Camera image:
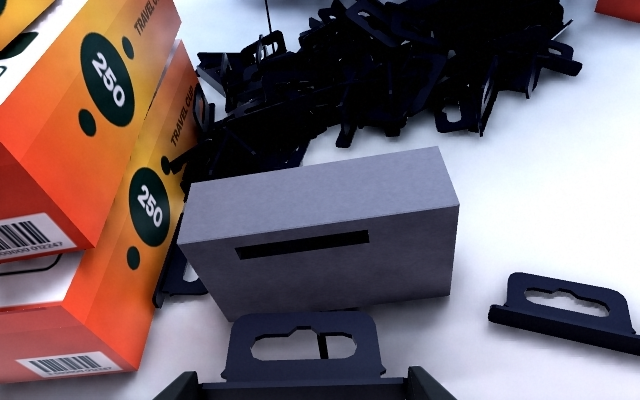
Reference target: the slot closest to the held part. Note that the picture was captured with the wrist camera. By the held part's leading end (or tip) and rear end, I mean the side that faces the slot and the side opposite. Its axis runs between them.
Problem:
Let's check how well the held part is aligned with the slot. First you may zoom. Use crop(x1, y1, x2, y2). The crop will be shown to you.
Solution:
crop(130, 100, 430, 400)
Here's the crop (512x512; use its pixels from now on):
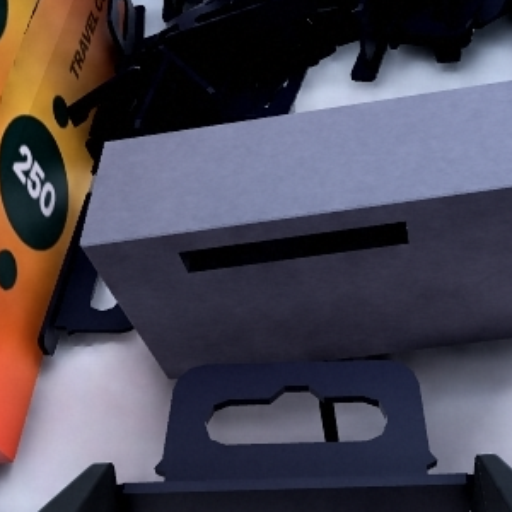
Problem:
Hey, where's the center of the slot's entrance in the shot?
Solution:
[293, 247]
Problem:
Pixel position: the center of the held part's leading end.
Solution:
[296, 365]
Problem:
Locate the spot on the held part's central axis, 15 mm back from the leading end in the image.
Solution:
[296, 445]
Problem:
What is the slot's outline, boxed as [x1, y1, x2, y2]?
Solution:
[177, 221, 408, 272]
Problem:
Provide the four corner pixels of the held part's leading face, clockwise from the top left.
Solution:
[186, 364], [405, 359], [405, 365], [187, 371]
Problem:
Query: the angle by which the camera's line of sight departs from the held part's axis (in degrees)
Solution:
54
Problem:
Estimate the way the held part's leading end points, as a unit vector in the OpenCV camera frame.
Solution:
[-0.03, -0.63, 0.78]
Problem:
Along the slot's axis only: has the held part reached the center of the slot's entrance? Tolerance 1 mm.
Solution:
No
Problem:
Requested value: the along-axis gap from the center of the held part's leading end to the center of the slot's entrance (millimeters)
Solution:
28.1
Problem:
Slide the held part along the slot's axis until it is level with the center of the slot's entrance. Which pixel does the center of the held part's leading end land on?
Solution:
[294, 238]
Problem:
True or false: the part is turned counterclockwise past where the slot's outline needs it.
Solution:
False
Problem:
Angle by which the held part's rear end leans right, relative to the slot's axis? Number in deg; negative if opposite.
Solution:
-1
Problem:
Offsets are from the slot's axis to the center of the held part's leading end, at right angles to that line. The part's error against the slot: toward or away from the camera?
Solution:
Toward
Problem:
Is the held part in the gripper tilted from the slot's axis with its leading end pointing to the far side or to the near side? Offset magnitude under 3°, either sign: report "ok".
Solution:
Far side
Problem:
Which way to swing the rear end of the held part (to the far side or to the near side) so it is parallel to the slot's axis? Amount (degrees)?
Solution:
7° to the far side
